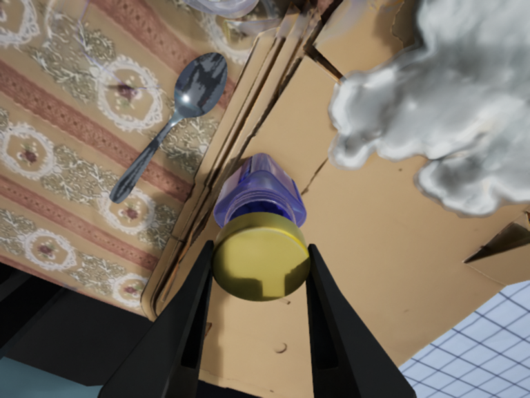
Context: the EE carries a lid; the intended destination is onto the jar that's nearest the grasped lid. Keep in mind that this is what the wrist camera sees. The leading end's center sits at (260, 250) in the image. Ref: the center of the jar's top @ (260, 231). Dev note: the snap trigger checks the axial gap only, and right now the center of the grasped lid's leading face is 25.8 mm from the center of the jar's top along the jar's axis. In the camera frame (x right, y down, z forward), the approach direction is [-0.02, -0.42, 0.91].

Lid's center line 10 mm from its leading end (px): (260, 261)
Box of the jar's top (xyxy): [224, 198, 295, 259]
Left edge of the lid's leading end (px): (214, 250)
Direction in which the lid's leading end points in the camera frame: [-0.02, -0.48, 0.88]
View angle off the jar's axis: 33°
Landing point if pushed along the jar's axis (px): (260, 228)

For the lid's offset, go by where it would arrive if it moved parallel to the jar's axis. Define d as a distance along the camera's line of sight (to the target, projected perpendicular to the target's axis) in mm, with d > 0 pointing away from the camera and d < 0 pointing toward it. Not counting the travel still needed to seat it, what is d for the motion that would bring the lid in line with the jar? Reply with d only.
2.1

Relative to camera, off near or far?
Near
